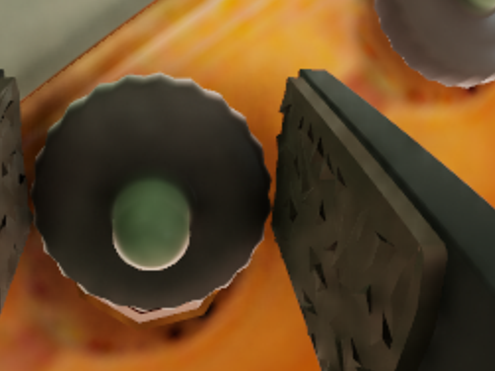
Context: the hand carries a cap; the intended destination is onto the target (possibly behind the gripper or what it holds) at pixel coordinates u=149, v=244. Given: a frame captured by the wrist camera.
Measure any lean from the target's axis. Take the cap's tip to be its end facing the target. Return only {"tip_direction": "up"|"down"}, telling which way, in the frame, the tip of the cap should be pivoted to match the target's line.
{"tip_direction": "down"}
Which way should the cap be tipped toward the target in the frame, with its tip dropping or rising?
dropping
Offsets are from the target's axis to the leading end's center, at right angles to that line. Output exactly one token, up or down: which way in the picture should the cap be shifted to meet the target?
down
